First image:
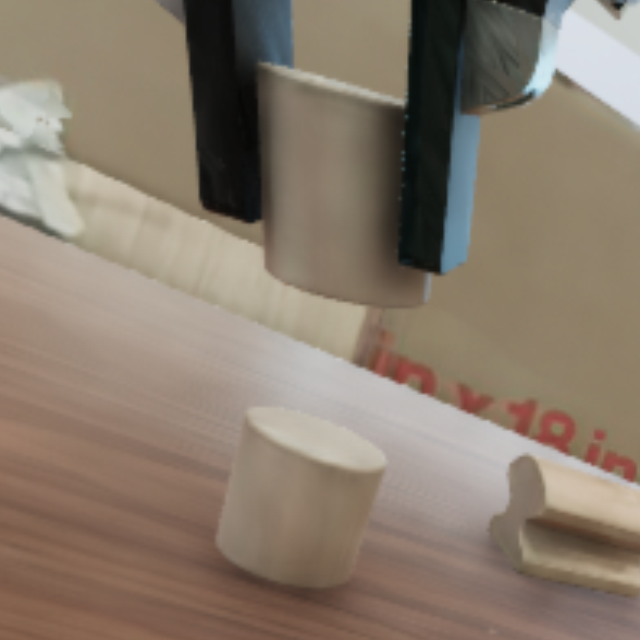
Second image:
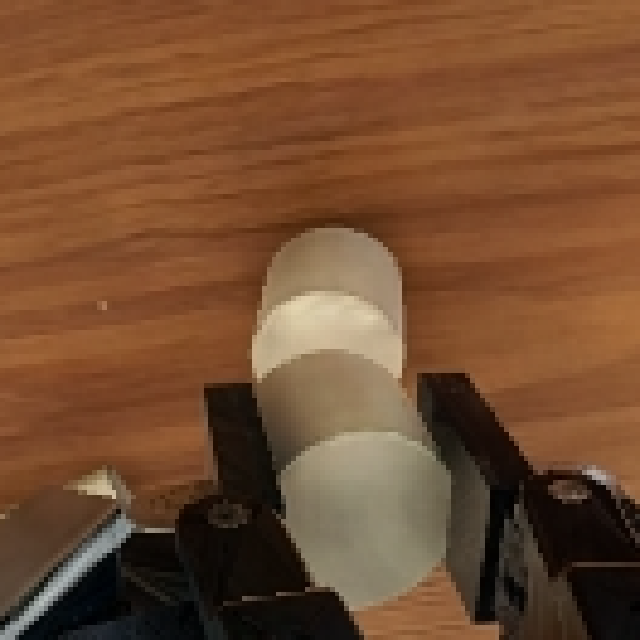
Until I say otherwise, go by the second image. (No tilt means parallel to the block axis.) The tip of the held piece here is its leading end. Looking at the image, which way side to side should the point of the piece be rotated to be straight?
Right
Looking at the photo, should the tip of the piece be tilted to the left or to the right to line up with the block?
To the right.
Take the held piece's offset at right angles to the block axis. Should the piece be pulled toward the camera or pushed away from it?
pushed
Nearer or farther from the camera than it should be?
nearer
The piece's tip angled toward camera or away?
away
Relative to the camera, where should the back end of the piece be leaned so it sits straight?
Away from the camera
